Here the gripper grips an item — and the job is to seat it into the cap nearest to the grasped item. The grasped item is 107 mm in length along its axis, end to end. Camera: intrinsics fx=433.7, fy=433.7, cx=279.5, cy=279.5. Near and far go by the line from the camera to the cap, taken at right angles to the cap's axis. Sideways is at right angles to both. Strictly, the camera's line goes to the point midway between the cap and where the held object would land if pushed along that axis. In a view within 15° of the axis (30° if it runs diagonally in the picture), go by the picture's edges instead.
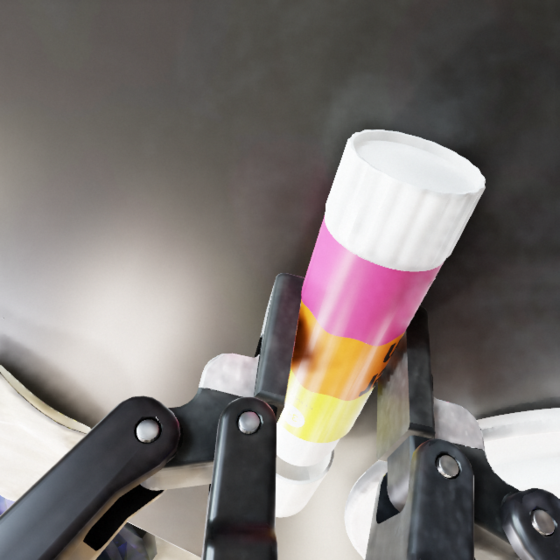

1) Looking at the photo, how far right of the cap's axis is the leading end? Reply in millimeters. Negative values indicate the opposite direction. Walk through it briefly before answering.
Leading end at (298, 434), cap at (294, 442)
Gap along the axis ≈ 5.6 mm
Pushed straight in, it lands at (294, 442)
Its miss has a component of 0.1 px left
Scale that way ≈ 2.77 px/mm
Offset = 0.1 / 2.77 = 0.0 mm
Final answer: 0.0

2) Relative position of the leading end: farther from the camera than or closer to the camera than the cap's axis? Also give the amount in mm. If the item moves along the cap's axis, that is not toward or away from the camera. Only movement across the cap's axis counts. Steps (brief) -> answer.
Leading end at (298, 434), cap at (294, 442)
Gap along the axis ≈ 5.6 mm
Pushed straight in, it lands at (294, 442)
Its miss has a component of 0.0 px farther from the camera
Scale that way ≈ 2.39 px/mm
Offset = 0.0 / 2.39 = 0.0 mm
Final answer: 0.0 mm

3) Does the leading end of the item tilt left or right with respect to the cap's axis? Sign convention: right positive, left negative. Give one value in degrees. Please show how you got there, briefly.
Leading end at (298, 434)
50 mm back along its center line: (338, 342)
If it were straight, that would be at (342, 344)
The difference has a component of 5.3 px left
At about 3.53 px/mm, that's 5.3 / 3.53 = 1.5 mm
Its tail end leans asin(1.5 / 50) = 2° that way, so its leading end points right
Final answer: 2
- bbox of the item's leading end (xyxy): [266, 406, 330, 467]
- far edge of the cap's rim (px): (308, 414)
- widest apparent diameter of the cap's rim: 78 px
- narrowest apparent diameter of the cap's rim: 66 px
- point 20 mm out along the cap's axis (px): (309, 413)
